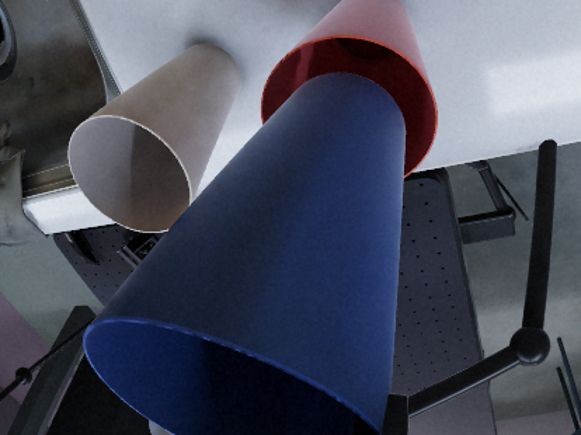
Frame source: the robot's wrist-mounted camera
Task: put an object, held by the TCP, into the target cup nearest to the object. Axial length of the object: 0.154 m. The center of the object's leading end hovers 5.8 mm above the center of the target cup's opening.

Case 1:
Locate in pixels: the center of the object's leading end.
[346, 125]
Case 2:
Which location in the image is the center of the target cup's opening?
[347, 120]
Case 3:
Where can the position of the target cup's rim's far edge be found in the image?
[331, 187]
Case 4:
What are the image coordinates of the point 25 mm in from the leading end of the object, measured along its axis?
[333, 153]
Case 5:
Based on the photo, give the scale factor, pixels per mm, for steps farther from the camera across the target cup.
1.7
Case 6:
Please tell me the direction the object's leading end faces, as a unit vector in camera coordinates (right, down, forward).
[0.17, -0.58, 0.80]
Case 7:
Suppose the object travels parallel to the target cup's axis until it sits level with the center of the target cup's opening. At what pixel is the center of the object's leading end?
[347, 119]
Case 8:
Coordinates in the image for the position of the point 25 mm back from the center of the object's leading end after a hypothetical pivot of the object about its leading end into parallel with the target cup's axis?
[339, 152]
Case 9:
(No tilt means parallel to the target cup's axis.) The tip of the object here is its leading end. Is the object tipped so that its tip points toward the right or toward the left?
Its tip points toward the right.
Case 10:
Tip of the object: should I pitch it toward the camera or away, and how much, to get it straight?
Away, 3°
